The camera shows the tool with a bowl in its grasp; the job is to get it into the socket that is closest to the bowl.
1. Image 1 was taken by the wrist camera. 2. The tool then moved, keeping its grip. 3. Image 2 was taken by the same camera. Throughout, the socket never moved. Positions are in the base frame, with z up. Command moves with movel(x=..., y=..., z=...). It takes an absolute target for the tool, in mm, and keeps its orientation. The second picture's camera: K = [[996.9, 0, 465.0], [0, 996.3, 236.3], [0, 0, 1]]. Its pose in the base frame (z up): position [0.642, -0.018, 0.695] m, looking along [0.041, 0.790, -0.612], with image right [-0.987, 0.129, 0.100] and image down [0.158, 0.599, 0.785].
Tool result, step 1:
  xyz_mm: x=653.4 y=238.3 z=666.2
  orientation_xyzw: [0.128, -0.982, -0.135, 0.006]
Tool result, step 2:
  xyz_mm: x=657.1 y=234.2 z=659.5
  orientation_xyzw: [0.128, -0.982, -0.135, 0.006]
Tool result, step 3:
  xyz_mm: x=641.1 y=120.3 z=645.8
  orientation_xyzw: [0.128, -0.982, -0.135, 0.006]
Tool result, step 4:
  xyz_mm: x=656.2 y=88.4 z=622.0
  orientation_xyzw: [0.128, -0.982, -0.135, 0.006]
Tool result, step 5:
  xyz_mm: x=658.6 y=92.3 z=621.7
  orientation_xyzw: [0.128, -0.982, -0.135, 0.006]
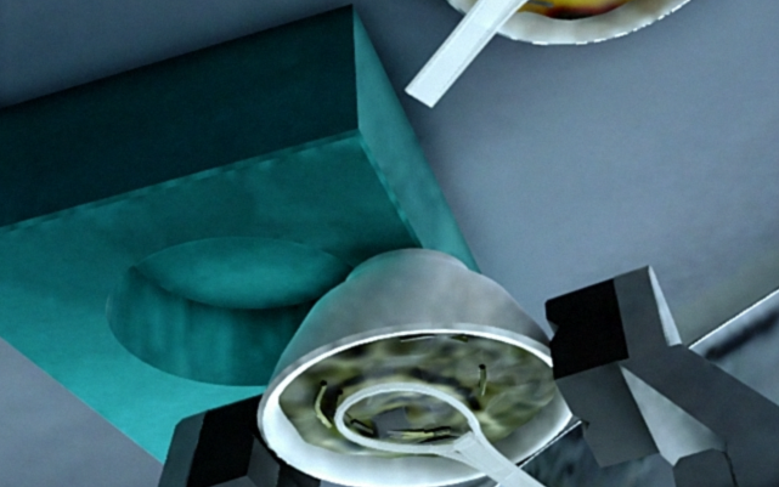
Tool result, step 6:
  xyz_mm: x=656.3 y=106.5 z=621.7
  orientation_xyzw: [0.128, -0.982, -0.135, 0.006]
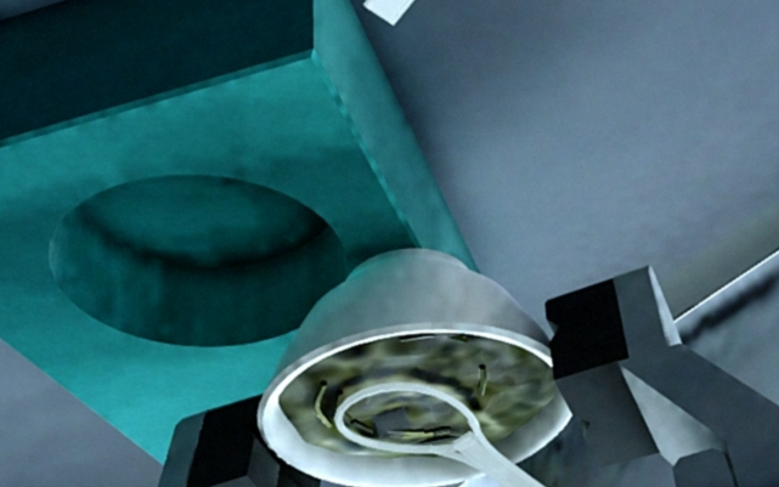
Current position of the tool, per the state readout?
x=656.3 y=106.5 z=621.7
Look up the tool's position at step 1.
x=653.4 y=238.3 z=666.2
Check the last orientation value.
[0.128, -0.982, -0.135, 0.006]
